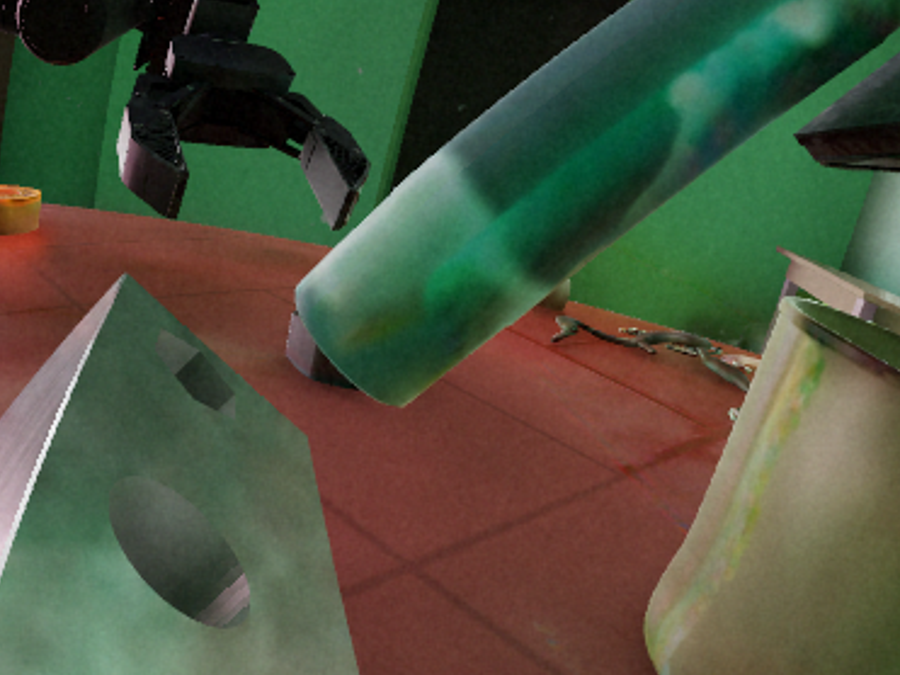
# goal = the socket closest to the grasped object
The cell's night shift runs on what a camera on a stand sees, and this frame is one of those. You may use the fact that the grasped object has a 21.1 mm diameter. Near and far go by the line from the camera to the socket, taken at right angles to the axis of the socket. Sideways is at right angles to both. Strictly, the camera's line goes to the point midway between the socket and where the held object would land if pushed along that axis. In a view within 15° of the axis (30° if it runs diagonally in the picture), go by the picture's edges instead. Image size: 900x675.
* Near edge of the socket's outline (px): (148, 586)
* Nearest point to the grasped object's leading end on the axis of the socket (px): (360, 386)
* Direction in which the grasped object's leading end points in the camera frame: [-0.76, 0.59, 0.28]
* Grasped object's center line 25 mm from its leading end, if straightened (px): (507, 214)
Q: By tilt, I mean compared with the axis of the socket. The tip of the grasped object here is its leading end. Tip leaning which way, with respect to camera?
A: Away from the camera.
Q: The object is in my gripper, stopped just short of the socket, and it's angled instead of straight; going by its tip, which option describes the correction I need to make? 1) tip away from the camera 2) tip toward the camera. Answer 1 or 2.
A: 2
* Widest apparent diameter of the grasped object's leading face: 161 px
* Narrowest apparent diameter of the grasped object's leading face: 46 px
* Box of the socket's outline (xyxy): [108, 476, 250, 628]
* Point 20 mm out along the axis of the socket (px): (302, 437)
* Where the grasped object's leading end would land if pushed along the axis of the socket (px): (191, 494)
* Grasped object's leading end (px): (349, 347)
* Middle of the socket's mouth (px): (182, 549)
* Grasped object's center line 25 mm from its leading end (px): (507, 211)
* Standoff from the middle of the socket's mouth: 2.84 cm
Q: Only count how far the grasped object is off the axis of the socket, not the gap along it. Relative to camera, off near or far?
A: Far
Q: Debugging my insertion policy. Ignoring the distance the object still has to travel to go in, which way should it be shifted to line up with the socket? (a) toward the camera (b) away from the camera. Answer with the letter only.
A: a
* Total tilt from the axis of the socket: 8°
